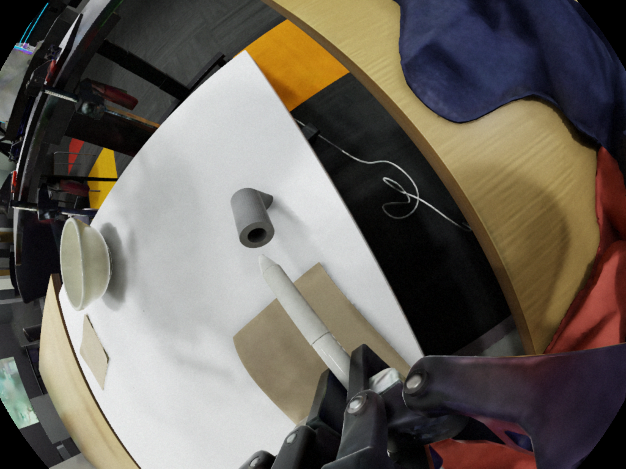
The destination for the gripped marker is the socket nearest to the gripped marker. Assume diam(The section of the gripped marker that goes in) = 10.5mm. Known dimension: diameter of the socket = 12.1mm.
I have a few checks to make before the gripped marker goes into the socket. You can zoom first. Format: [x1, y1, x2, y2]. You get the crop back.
[170, 170, 320, 320]
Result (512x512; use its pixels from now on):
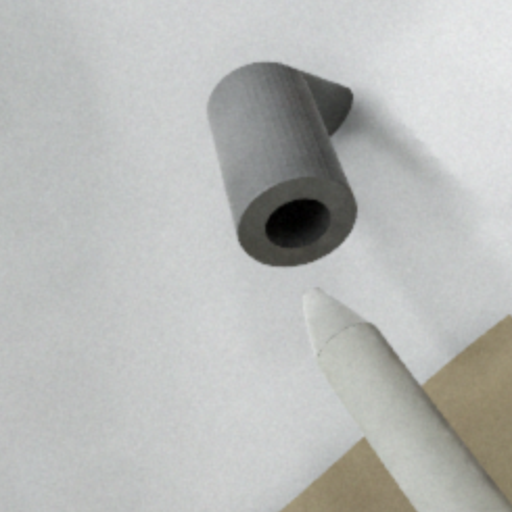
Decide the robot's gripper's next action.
Tilt the gripped marker's tail end 13 deg to the left and 6 deg nearer to the camera, pivoting on its leading end. Shift the gripped marker 1.7 mm to the right and 8.5 mm further from the camera. Then guide it straight in.
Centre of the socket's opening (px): [298, 224]
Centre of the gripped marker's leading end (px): [311, 294]
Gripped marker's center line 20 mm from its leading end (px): [380, 393]
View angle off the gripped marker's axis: 58 deg
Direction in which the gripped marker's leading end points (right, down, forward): [-0.58, -0.65, 0.48]
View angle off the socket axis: 46 deg
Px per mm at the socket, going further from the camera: 3.9
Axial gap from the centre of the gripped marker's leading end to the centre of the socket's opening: 23.1 mm
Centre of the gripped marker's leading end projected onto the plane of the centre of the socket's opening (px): [277, 194]
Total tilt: 14 deg
